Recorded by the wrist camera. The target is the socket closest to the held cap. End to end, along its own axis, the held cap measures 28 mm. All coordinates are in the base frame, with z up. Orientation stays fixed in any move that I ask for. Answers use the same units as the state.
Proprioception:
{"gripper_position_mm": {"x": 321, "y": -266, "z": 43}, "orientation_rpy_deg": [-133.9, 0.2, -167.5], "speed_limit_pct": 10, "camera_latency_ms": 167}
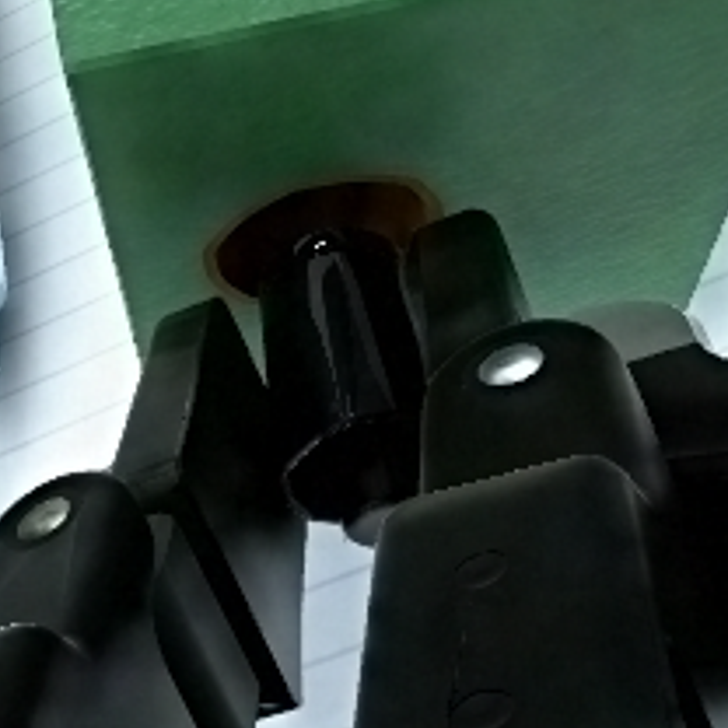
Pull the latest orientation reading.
[-133.9, 0.2, -167.5]
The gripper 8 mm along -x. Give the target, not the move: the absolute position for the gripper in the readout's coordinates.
{"x": 313, "y": -266, "z": 43}
